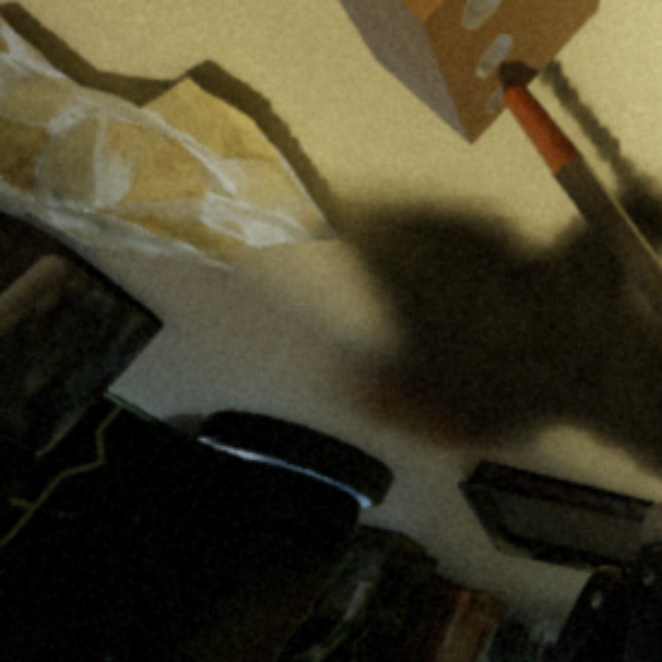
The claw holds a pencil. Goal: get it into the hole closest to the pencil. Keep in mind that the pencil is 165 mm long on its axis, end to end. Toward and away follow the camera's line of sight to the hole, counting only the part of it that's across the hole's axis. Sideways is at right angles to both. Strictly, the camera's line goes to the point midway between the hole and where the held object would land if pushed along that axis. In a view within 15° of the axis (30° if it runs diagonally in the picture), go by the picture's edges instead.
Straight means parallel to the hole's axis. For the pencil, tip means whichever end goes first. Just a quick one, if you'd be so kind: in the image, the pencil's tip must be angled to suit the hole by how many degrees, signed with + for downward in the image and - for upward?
+11°
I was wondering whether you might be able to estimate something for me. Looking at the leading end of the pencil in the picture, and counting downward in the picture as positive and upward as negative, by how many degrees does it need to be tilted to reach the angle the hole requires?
+11°
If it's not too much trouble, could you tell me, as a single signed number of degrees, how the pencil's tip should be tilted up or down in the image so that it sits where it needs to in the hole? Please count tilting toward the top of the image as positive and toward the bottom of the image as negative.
-11°
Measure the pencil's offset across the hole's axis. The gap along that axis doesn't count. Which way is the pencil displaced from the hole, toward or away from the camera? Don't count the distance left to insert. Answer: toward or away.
toward
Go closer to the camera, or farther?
Farther.
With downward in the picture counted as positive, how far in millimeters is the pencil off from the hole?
+2 mm
